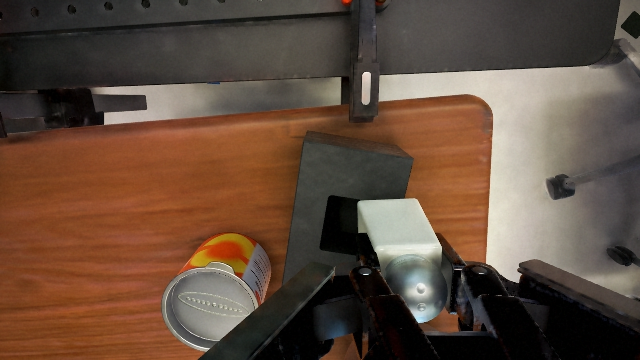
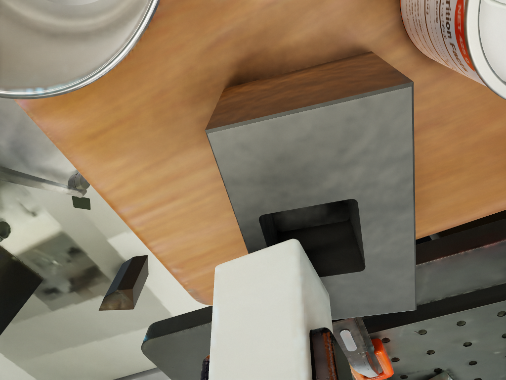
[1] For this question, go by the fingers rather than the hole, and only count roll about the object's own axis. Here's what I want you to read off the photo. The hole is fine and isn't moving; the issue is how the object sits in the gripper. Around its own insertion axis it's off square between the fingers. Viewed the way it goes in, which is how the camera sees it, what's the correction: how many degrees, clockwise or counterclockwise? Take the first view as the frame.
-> 2 degrees clockwise
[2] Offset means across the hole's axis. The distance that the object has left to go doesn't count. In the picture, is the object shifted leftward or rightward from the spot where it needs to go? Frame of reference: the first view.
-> It's shifted rightward.
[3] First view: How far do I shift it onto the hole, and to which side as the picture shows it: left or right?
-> 20.0 mm to the left
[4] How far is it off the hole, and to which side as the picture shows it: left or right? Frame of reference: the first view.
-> 20.0 mm to the right
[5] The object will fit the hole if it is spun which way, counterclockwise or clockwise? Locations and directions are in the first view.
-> clockwise
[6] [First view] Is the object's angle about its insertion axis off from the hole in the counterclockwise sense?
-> Yes.
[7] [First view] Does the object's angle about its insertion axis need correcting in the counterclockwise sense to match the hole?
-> No.
